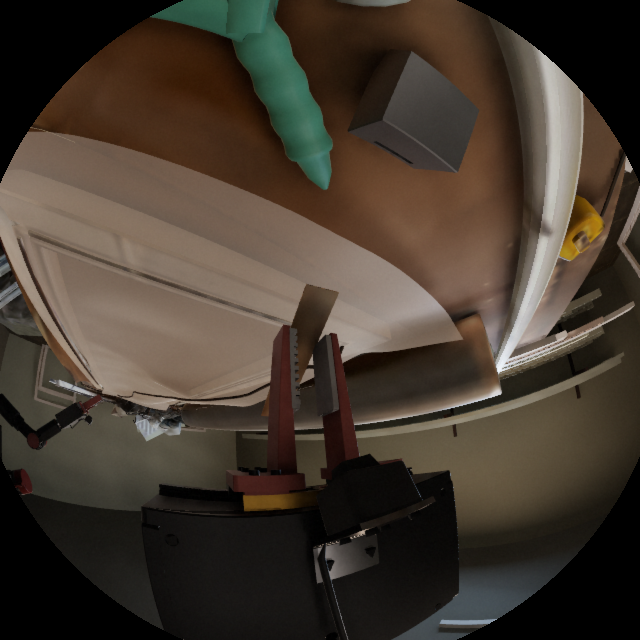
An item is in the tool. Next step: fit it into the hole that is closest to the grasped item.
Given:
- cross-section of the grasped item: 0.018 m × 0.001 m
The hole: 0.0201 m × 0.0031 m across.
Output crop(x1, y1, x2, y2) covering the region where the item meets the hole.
crop(190, 80, 490, 380)
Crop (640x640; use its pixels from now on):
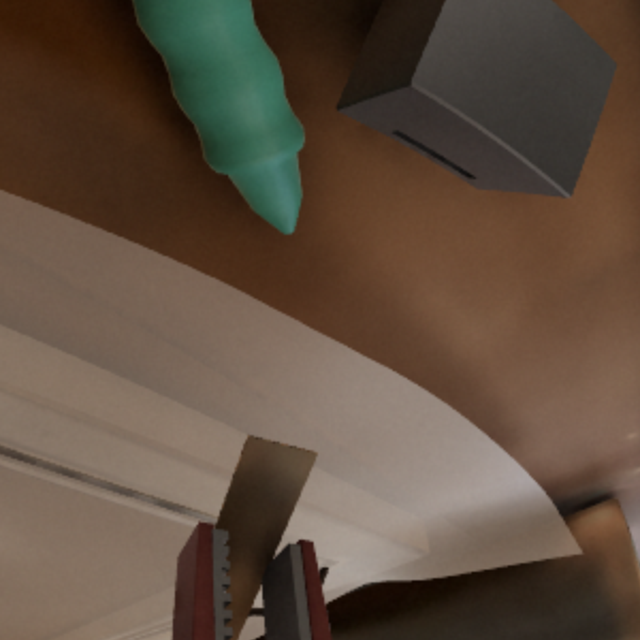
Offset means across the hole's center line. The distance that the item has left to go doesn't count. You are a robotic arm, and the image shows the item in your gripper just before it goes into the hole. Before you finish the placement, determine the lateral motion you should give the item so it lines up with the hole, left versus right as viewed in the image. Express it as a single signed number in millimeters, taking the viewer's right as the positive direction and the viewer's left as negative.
+7 mm
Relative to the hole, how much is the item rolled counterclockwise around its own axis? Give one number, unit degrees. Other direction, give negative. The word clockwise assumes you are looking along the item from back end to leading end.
3
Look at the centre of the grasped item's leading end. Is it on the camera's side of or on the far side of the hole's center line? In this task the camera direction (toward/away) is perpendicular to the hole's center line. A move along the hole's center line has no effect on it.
Far side
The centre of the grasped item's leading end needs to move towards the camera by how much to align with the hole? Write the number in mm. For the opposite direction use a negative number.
9
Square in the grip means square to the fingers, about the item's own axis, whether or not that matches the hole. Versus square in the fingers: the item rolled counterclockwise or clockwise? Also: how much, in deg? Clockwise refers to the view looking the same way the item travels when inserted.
Counterclockwise, 1°
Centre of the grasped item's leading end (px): (283, 444)
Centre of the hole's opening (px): (435, 155)
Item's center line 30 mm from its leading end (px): (243, 547)
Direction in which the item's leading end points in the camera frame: [0.35, -0.83, -0.43]
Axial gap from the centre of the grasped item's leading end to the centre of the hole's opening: 72 mm
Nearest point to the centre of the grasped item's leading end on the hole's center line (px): (306, 468)
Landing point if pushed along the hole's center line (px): (400, 153)
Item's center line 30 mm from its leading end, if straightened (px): (244, 546)
